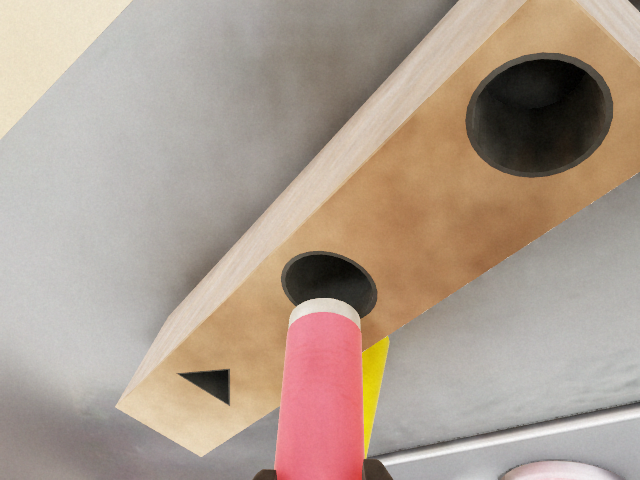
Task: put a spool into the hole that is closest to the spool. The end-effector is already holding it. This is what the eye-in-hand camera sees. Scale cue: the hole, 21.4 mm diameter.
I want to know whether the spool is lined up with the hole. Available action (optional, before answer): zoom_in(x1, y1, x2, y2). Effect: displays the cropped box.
zoom_in(120, 120, 480, 480)
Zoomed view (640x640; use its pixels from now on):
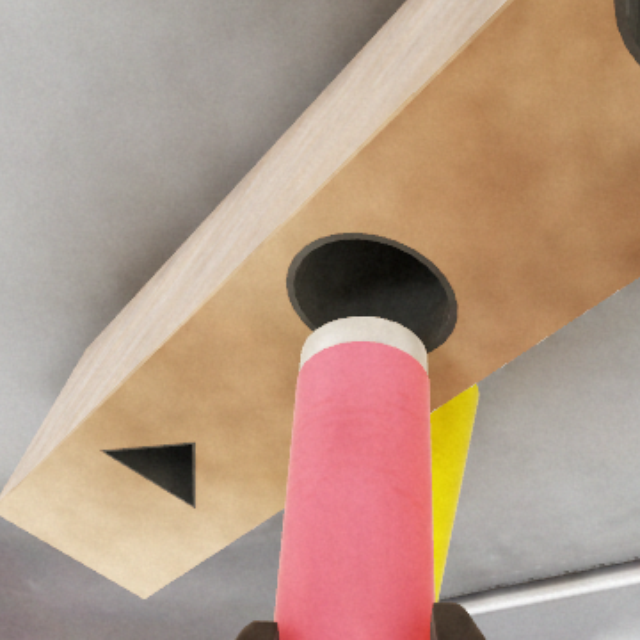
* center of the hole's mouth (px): (370, 299)
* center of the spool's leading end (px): (364, 356)
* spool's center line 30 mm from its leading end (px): (357, 559)
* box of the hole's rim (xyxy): [294, 239, 449, 355]
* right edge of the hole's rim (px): (447, 324)
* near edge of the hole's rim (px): (388, 244)
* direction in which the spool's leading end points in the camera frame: [0.03, -0.66, 0.75]
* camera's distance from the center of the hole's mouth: 13.9 cm
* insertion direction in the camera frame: [0.24, -0.63, 0.74]
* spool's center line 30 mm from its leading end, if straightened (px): (302, 551)
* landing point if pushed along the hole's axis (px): (371, 332)
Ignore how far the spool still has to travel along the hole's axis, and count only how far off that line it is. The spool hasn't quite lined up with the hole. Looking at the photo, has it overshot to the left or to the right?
It has overshot to the right.
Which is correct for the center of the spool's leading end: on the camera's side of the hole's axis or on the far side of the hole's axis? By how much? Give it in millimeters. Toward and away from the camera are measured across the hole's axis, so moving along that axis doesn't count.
far side, 6.2 mm
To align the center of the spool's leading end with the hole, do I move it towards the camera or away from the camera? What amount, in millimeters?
towards, 6.2 mm
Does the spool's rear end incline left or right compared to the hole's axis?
right
